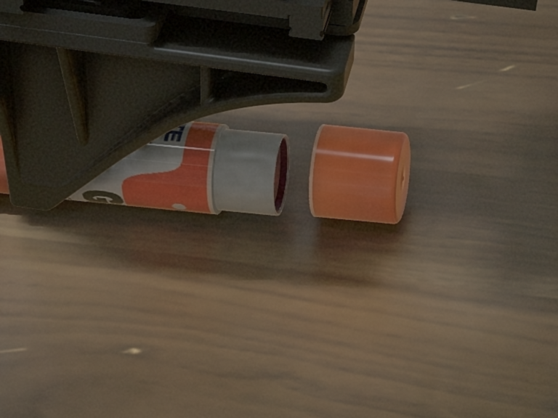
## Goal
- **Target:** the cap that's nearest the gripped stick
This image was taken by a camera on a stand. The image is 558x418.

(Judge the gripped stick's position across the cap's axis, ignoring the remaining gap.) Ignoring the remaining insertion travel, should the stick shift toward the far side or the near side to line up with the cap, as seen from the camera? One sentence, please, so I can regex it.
It should shift toward the far side.
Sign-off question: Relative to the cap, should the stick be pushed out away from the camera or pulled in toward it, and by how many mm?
Out away from the camera, 4.2 mm
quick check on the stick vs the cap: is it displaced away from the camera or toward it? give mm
toward the camera, 4.2 mm
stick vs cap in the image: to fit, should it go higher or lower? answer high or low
high
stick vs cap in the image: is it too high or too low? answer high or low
low
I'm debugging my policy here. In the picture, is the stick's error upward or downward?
Downward
